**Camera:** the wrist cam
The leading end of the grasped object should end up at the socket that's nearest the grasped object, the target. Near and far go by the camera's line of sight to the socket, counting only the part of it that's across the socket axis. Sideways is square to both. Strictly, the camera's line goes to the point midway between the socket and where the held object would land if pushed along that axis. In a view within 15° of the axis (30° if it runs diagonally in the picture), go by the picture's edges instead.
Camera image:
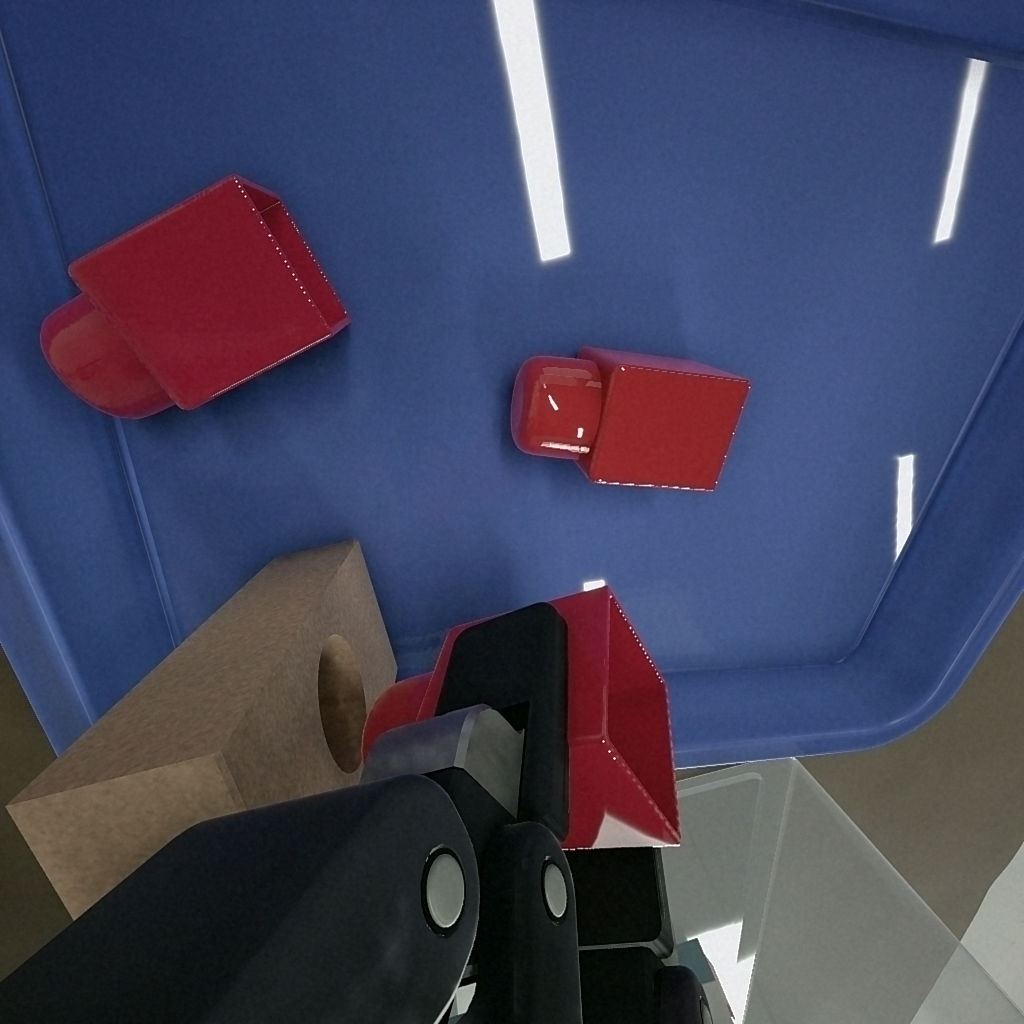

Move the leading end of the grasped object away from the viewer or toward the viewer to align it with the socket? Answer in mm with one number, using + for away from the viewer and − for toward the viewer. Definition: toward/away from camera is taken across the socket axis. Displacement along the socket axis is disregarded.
+6

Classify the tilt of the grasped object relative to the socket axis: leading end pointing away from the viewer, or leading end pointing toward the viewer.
away

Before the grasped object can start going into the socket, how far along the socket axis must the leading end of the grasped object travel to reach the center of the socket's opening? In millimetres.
12 mm

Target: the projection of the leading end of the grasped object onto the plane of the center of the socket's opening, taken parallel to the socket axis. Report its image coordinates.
[342, 759]

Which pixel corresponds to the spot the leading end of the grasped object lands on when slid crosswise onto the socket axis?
[394, 688]

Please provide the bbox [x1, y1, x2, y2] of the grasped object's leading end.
[356, 690, 430, 806]

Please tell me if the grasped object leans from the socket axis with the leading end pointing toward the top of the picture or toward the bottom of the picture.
up

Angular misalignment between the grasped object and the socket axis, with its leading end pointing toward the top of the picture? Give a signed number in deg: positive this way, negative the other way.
+2

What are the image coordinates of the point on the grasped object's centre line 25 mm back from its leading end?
[490, 730]

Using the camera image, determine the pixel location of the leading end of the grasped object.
[396, 745]

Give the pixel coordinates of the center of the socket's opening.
[344, 700]
